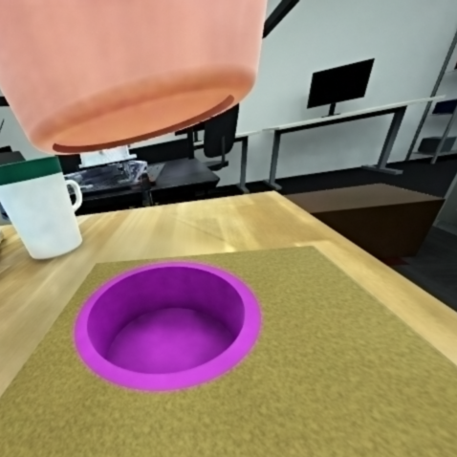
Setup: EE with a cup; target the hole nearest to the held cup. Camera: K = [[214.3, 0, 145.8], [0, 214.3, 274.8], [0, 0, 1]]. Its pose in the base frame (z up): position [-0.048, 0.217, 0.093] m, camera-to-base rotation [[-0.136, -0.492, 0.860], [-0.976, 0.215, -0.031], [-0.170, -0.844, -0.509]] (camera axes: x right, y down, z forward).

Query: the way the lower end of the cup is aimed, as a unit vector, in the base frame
[-0.09, -0.04, -1.00]

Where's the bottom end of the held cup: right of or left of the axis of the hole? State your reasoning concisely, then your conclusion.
Lower end at (140, 130), hole at (161, 304)
Gap along the axis ≈ 55.5 mm
Pushed straight in, it lands at (168, 313)
Its miss has a component of 5.3 px right
Scale that way ≈ 2.69 px/mm
Offset = 5.3 / 2.69 = 2.0 mm
Final answer: Right

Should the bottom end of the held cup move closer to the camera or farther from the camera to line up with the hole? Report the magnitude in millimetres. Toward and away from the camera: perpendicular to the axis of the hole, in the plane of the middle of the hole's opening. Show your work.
Lower end at (140, 130), hole at (161, 304)
Gap along the axis ≈ 55.5 mm
Pushed straight in, it lands at (168, 313)
Its miss has a component of 9.4 px closer to the camera
Scale that way ≈ 1.76 px/mm
Offset = 9.4 / 1.76 = 5.3 mm
Final answer: 5.3 mm farther

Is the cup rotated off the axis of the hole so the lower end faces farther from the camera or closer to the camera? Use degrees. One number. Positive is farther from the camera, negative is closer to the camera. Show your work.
Lower end at (140, 130)
10 mm back along its center line: (129, 74)
If it were straight, that would be at (131, 72)
The difference has a component of 1.2 px farther from the camera
At about 1.44 px/mm, that's 1.2 / 1.44 = 0.8 mm
Its top leans asin(0.8 / 10) = 5° that way, so its lower end points closer to the camera
Final answer: -5

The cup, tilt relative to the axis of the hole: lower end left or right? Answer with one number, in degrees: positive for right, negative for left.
3

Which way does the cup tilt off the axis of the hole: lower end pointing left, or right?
Right

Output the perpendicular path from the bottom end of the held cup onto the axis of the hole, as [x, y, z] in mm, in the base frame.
[5.5, 1.4, 0.0]

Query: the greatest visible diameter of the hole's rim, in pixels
158

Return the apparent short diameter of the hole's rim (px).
105

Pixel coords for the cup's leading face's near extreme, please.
(137, 99)

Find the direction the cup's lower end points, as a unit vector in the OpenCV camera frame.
[0.22, 0.88, 0.43]
